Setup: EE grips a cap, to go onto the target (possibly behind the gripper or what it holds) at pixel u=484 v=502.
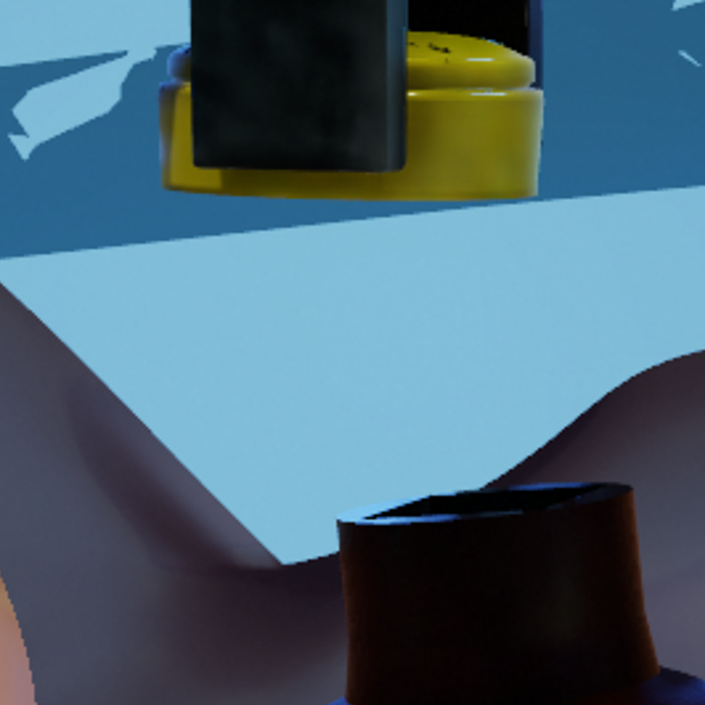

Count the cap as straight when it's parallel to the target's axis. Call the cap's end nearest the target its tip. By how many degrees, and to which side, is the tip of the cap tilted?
7° to the left

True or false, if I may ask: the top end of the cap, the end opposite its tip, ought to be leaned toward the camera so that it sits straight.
False

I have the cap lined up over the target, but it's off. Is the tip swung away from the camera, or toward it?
Away from the camera.

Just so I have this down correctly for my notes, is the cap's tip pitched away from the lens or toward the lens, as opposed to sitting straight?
Away

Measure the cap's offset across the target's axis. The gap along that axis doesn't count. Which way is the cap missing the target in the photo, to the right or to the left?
It's missing it to the left.
